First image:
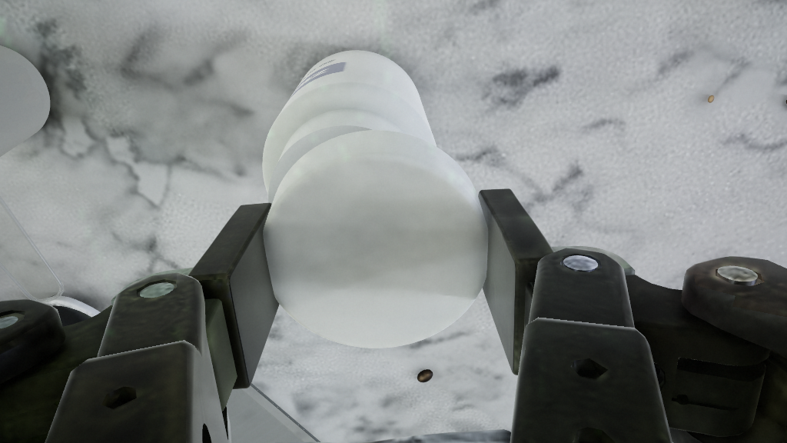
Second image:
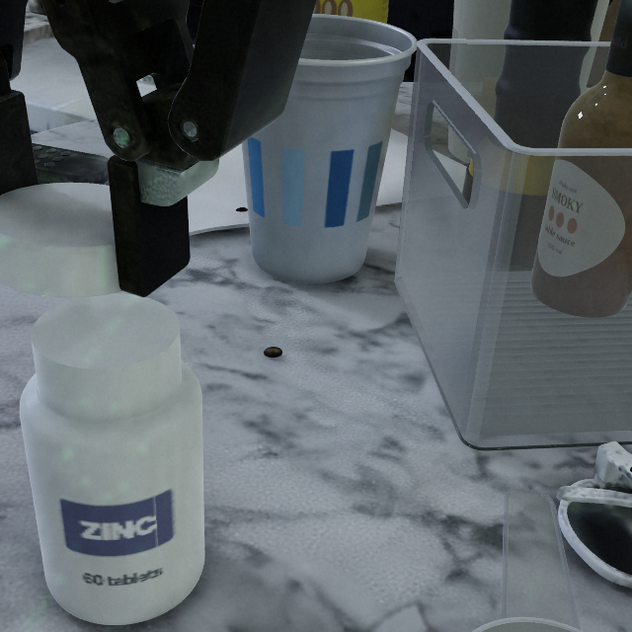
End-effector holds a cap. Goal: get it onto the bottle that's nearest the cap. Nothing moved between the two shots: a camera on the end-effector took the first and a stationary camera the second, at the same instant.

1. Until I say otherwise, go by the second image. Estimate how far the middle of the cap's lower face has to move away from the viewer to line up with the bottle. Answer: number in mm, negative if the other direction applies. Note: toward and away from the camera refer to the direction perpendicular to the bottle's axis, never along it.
-4.0
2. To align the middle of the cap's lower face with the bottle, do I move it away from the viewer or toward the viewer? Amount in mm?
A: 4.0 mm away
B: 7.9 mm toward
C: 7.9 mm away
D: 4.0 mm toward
D
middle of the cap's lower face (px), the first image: (376, 229)
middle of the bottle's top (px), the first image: (348, 202)
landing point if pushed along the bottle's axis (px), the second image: (82, 322)
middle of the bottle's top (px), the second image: (106, 327)
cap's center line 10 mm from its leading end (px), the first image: (376, 253)
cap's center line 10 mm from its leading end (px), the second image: (74, 224)
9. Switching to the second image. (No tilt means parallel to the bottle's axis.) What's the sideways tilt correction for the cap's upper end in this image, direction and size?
Left, 3°
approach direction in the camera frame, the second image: [-0.05, 0.86, 0.51]
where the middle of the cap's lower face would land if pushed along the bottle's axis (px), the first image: (376, 195)
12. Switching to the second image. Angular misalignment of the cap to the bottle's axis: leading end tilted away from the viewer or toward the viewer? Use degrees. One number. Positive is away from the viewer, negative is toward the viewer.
-2
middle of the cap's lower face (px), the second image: (75, 258)
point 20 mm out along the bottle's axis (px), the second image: (101, 264)
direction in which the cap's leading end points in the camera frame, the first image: [-0.02, -0.48, 0.88]
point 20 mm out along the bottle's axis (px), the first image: (344, 237)
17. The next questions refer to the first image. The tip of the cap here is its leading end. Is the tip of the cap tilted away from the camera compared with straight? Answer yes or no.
no
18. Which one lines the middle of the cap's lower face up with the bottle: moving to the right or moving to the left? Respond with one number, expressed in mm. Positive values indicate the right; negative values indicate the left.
-7.2
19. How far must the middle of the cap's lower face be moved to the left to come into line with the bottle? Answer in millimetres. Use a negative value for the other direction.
7.2
